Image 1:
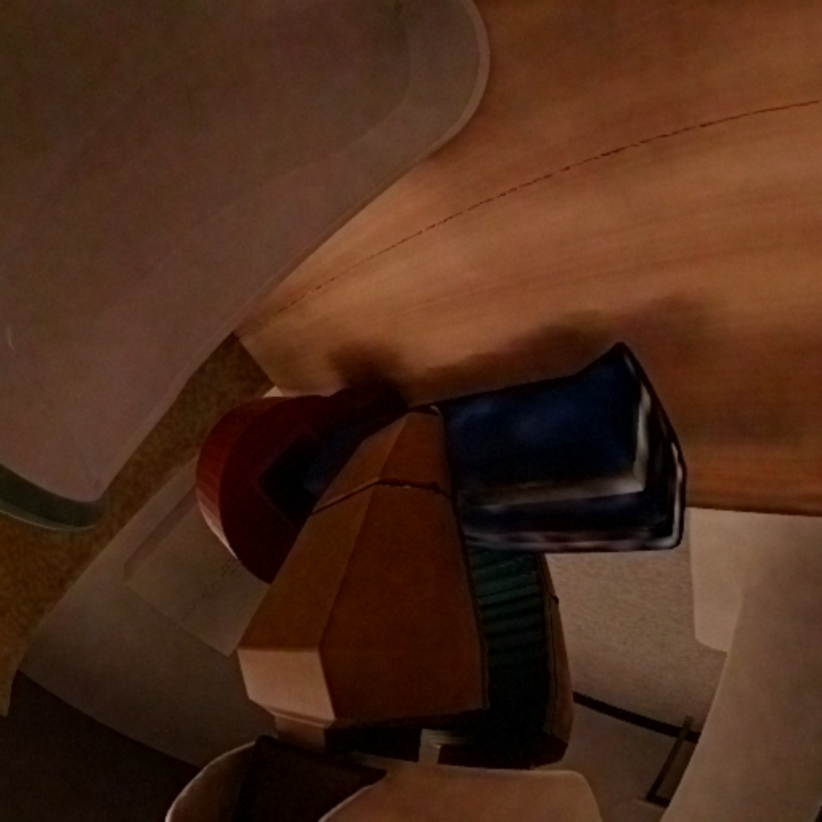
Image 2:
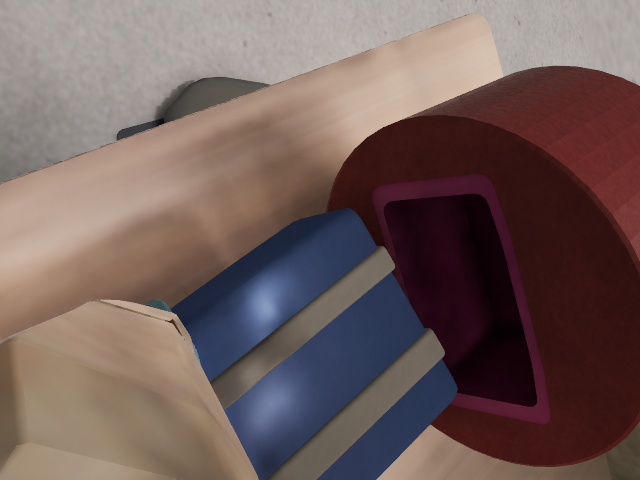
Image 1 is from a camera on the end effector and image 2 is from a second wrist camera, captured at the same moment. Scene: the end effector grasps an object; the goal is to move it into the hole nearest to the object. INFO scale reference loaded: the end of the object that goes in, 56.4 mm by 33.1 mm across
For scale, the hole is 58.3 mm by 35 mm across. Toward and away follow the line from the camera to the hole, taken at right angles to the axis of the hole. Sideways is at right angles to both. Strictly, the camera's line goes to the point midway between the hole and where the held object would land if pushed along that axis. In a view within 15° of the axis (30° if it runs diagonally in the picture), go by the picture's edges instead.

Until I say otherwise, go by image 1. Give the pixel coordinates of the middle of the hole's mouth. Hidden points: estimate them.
[317, 497]
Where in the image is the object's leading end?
[358, 491]
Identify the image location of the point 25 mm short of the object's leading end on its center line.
[389, 489]
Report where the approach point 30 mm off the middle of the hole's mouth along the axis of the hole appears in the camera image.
[350, 510]
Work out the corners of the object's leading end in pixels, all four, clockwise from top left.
[331, 430], [411, 494], [385, 548], [296, 488]
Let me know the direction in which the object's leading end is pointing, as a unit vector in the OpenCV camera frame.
[-0.63, 0.21, 0.75]
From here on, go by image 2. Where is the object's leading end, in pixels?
[379, 300]
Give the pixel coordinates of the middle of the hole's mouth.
[458, 301]
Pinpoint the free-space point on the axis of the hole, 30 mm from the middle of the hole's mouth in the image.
[386, 356]
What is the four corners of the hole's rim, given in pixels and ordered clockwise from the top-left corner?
[380, 201], [489, 192], [543, 409], [434, 388]
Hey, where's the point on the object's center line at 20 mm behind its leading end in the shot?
[324, 346]
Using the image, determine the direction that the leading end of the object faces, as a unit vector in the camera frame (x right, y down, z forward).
[0.72, -0.53, 0.45]
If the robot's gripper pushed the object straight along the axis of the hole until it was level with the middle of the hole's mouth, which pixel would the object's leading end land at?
[413, 277]
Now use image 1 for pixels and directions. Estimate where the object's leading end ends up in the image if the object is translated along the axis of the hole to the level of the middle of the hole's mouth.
[342, 486]
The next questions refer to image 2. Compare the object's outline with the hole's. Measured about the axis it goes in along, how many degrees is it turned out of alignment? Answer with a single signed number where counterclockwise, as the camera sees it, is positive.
+8.6 degrees
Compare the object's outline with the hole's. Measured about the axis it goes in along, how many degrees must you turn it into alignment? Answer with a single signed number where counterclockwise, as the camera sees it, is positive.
-8.6 degrees
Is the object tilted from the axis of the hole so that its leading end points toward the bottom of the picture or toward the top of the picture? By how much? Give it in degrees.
5.2° up
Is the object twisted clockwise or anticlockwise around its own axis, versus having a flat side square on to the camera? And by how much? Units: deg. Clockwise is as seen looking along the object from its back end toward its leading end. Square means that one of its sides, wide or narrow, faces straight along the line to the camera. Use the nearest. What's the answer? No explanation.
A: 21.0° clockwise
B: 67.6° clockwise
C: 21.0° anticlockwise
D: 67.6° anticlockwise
A
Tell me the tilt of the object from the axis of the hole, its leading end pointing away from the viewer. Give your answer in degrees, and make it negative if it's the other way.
-12.1
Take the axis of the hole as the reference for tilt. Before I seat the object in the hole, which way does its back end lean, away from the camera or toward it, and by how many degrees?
Away from the camera, by 12.1 degrees.
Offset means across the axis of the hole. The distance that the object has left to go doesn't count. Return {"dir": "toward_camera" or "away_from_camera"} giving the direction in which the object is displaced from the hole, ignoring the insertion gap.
{"dir": "away_from_camera"}
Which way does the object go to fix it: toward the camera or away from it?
Toward the camera, 8.5 mm.
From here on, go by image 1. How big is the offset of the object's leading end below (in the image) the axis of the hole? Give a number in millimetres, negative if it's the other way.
-9.4
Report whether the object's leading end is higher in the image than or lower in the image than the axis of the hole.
Higher
